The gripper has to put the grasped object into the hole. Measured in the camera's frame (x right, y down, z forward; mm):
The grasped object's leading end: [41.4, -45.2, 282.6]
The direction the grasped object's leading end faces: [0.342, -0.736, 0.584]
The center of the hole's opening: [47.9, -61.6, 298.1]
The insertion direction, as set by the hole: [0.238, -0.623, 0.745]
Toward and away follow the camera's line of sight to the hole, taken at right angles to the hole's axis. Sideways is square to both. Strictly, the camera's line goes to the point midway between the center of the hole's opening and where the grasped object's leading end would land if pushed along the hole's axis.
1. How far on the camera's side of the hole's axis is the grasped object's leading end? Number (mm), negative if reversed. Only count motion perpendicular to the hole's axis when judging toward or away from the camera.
-2.7
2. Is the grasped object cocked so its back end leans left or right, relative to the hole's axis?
Left
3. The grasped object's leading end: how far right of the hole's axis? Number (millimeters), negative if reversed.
-0.7
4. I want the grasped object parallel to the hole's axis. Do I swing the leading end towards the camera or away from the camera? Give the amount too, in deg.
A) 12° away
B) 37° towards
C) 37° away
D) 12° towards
A
